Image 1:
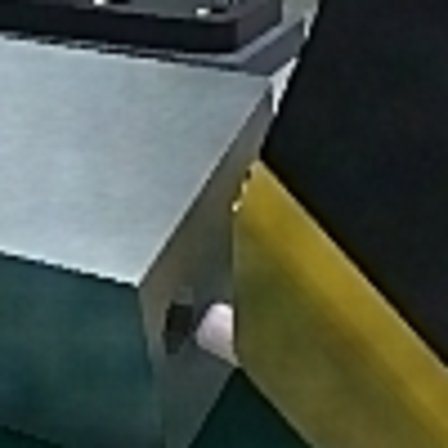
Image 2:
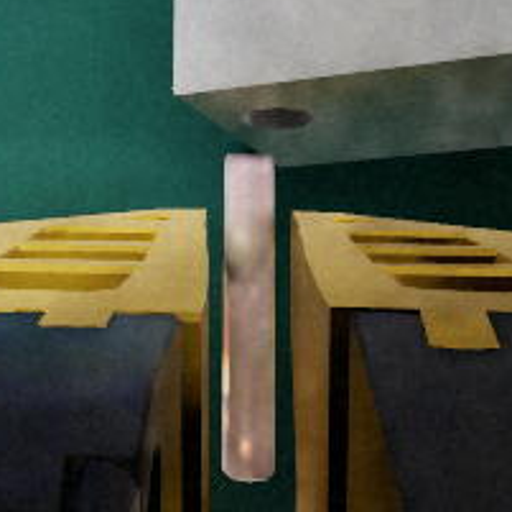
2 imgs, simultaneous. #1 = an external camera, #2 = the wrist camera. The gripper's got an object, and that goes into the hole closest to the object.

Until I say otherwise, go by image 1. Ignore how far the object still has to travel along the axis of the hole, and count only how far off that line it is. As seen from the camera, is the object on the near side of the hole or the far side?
near

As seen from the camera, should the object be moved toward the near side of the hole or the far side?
far

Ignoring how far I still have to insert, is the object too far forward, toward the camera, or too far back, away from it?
It's too far forward.

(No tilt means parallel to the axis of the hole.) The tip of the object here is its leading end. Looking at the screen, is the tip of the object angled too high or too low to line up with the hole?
Too high

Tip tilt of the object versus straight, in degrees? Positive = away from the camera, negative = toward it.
-6°

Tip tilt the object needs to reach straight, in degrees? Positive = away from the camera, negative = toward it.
+6°

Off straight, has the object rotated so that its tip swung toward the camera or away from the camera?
Toward the camera
